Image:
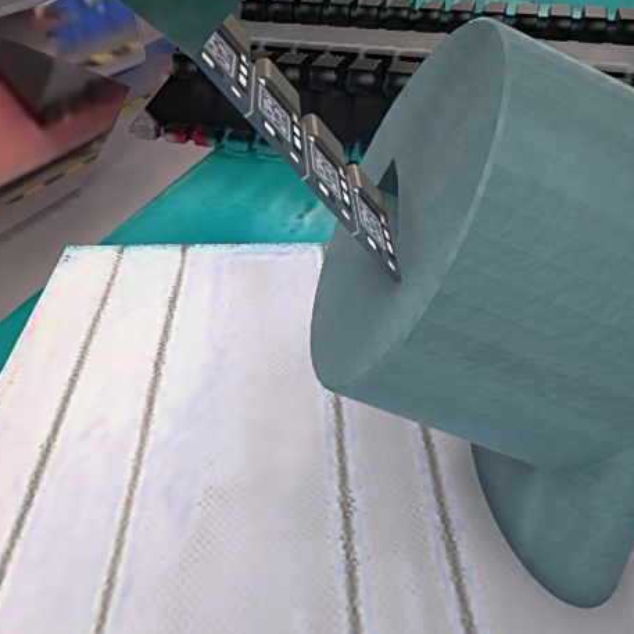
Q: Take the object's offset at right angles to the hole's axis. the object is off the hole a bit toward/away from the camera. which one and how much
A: toward, 11.8 mm
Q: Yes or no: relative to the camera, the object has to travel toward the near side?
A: No
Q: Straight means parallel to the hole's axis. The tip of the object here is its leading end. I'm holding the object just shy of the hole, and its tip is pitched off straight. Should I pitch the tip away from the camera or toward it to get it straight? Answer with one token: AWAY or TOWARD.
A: TOWARD
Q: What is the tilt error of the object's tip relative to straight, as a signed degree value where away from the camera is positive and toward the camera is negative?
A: +18°
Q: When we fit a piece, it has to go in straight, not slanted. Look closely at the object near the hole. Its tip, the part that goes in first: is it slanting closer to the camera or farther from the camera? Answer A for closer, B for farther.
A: B
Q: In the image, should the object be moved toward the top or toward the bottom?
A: Top
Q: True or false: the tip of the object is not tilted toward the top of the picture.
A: True
